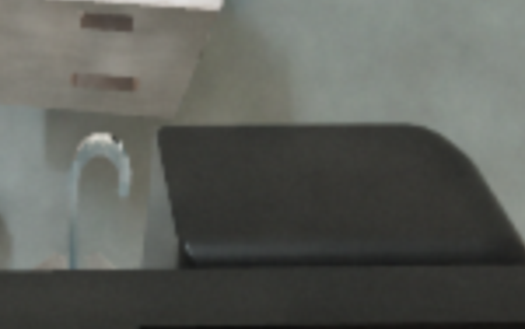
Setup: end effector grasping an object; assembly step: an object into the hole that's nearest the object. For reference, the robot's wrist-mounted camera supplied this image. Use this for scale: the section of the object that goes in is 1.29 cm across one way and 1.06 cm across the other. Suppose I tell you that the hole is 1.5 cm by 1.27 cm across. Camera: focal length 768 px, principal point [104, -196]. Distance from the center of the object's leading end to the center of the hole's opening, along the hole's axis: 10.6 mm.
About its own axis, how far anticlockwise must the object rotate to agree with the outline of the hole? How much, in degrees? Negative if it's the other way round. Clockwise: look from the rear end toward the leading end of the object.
1
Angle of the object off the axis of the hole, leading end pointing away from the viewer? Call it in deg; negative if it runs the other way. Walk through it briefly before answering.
If it were straight, the object would be seen about 81° from end-on
It's seen about 71° from end-on
Its rear end leans 81 - 71 = 10° toward the viewer, so its leading end points away from the viewer
=> 10
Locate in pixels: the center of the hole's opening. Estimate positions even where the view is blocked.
[104, 82]
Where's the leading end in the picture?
[100, 139]
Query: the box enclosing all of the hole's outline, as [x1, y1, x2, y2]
[68, 72, 141, 92]
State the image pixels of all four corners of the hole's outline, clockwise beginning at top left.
[68, 72], [141, 77], [138, 92], [70, 86]
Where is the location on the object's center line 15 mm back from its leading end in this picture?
[100, 217]
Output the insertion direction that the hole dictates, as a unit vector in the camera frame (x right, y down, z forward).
[0.07, -0.84, 0.54]
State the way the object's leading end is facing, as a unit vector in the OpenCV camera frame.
[-0.01, -0.73, 0.68]
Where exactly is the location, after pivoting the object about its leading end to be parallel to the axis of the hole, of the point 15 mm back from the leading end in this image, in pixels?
[94, 220]
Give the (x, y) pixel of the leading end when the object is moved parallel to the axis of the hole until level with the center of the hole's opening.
[104, 87]
